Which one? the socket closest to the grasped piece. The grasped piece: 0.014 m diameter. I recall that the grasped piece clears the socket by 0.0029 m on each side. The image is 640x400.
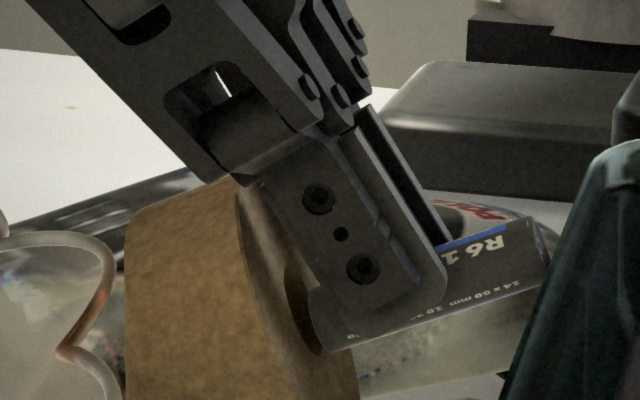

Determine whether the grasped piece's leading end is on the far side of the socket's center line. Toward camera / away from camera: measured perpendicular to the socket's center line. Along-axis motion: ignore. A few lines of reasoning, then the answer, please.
Leading end at (315, 322), socket at (303, 310)
Gap along the axis ≈ 2.1 mm
Pushed straight in, it lands at (306, 325)
Its miss has a component of 1.9 px to the near side
Scale that way ≈ 1.19 px/mm
Offset = 1.9 / 1.19 = 1.6 mm
Final answer: no
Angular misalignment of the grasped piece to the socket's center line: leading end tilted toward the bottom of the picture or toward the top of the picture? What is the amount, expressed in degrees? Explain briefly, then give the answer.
Leading end at (315, 322)
30 mm back along its center line: (452, 277)
If it were straight, that would be at (451, 274)
The difference has a component of 3.0 px toward the bottom of the picture
At about 4.96 px/mm, that's 3.0 / 4.96 = 0.6 mm
Its back end leans asin(0.6 / 30) = 1° that way, so its leading end points toward the top of the picture
Final answer: up, 1°
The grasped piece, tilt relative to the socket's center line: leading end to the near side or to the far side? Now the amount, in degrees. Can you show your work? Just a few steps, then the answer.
If it were straight, the grasped piece would be seen about 76° from end-on
It's seen about 75° from end-on
Its back end leans 76 - 75 = 1° to the near side, so its leading end points to the far side
Final answer: far side, 1°
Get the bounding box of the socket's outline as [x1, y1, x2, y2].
[283, 265, 322, 355]
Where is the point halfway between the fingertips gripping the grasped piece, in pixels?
(393, 267)
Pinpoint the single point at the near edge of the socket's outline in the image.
(291, 314)
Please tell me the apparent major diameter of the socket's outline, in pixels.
95 px
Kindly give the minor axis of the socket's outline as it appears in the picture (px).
23 px
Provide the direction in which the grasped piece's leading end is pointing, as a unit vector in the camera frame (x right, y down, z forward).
[-0.92, 0.32, 0.23]
